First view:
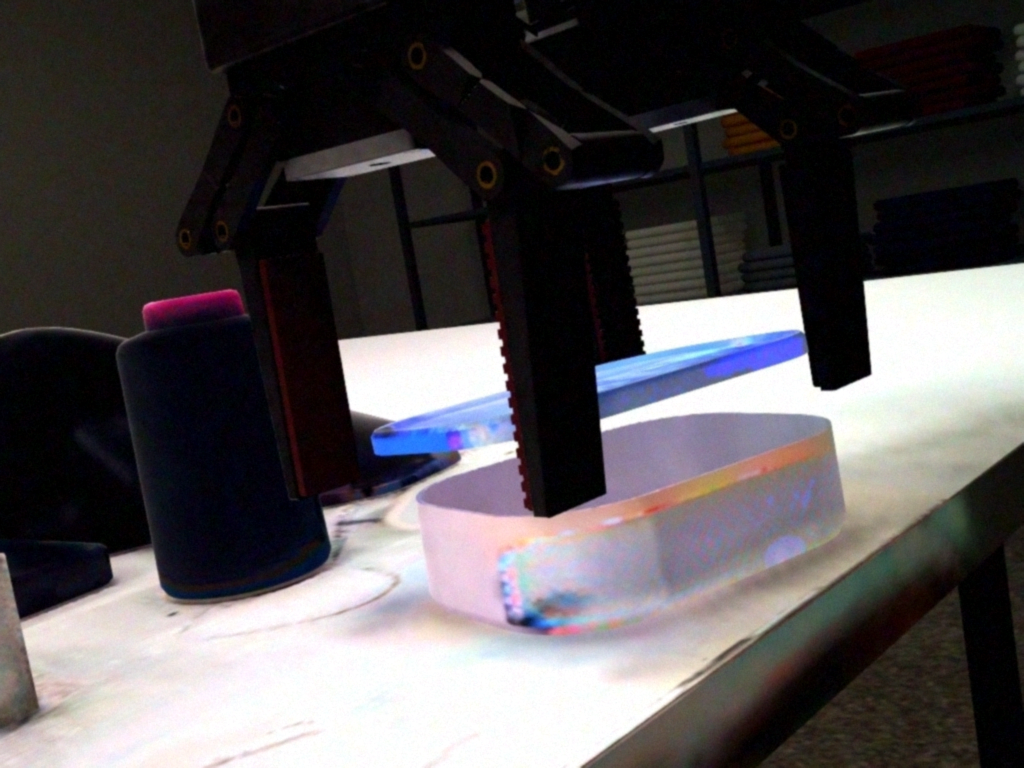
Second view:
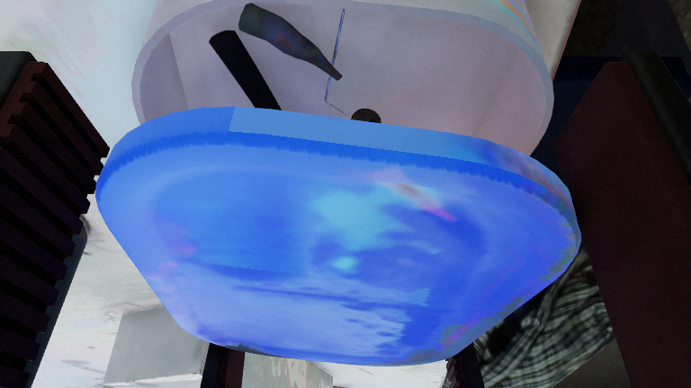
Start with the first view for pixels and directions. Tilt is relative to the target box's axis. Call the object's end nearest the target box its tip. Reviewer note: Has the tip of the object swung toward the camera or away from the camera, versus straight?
The tip has swung 3° toward the camera.
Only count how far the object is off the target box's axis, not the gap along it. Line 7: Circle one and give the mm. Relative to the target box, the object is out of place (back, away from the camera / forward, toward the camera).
Forward, toward the camera, 5.0 mm
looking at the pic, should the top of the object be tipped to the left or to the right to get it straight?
right
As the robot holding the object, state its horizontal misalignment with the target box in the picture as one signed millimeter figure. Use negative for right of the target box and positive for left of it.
+6.8 mm
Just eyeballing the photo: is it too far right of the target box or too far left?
It's too far left.
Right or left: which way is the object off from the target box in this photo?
It's off to the left.
